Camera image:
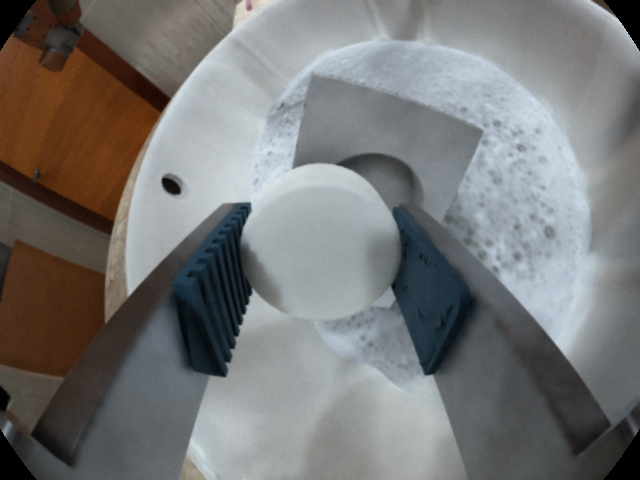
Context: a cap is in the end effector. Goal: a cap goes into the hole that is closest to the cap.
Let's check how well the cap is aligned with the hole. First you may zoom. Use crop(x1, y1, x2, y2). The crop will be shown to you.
crop(150, 40, 540, 430)
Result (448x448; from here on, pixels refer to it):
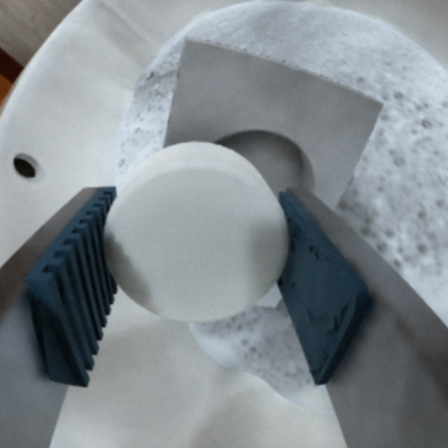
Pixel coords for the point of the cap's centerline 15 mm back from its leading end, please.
(196, 242)
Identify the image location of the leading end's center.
(196, 216)
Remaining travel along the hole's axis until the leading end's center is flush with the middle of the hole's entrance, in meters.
0.0150 m
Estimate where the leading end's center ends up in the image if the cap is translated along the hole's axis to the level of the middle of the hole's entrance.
(196, 188)
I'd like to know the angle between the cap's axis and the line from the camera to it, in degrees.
23
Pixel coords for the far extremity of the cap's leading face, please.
(209, 278)
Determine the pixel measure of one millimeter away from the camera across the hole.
2.7
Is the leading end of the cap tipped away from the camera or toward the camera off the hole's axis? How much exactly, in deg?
12 deg away
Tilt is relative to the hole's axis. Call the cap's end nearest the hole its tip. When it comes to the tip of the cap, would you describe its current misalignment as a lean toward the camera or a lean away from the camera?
Away
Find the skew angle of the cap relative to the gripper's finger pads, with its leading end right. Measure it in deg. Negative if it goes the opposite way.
1
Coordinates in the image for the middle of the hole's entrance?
(252, 192)
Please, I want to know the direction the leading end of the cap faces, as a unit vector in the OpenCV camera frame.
[0.00, -0.43, 0.90]
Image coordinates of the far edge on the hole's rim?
(256, 241)
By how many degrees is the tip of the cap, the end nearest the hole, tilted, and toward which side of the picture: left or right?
2° to the left
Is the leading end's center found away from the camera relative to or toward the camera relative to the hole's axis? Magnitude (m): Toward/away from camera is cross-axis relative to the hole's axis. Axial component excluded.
0.0043 m toward
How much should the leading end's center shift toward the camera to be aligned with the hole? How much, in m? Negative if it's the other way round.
-0.0043
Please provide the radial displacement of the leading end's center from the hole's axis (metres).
0.0178
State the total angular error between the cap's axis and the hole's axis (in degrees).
13
